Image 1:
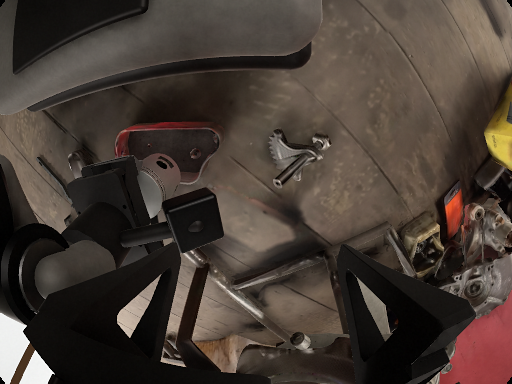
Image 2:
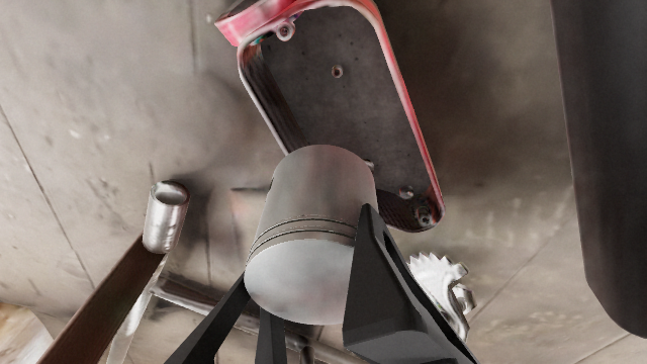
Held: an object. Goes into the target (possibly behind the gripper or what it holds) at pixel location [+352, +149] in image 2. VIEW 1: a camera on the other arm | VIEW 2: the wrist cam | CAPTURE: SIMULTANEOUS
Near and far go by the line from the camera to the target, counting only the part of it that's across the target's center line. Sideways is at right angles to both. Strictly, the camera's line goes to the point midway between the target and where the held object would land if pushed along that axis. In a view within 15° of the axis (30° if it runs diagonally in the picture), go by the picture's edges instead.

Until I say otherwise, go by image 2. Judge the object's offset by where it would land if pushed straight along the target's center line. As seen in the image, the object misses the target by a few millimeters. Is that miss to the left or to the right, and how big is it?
To the left, 16.5 mm
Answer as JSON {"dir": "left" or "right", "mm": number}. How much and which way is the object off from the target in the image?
{"dir": "left", "mm": 16.5}
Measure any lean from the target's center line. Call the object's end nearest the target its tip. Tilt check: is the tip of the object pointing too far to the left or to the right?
left
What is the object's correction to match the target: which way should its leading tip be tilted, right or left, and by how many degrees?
Right, 3 degrees
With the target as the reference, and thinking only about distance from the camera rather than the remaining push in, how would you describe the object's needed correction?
Closer to the camera
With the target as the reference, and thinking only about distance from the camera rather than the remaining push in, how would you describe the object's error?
Further from the camera than the target
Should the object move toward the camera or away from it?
toward
